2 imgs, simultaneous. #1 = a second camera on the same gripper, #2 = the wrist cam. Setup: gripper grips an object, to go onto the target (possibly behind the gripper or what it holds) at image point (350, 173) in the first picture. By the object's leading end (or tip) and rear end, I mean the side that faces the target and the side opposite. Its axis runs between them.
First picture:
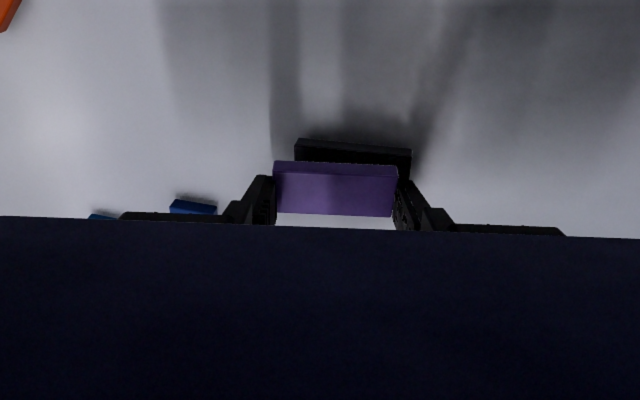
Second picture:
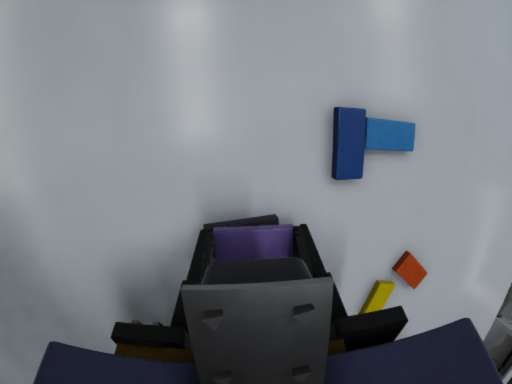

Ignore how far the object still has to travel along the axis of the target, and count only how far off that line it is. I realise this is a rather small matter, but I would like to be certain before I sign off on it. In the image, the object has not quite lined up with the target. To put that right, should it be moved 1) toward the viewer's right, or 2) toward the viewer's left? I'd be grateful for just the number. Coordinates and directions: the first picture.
1
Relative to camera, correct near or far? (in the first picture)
Near
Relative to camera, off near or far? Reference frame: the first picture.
Far
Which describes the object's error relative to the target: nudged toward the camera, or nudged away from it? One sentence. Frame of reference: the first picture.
It's nudged away from the camera.
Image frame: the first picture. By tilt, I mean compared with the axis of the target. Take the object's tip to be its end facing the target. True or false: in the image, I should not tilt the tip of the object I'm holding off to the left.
True
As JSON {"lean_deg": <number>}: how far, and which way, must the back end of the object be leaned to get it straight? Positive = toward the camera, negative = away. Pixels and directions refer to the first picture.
{"lean_deg": 4}
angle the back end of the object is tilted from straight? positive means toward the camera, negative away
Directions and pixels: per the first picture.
-4°
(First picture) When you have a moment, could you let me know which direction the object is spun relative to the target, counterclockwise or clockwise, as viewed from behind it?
Clockwise
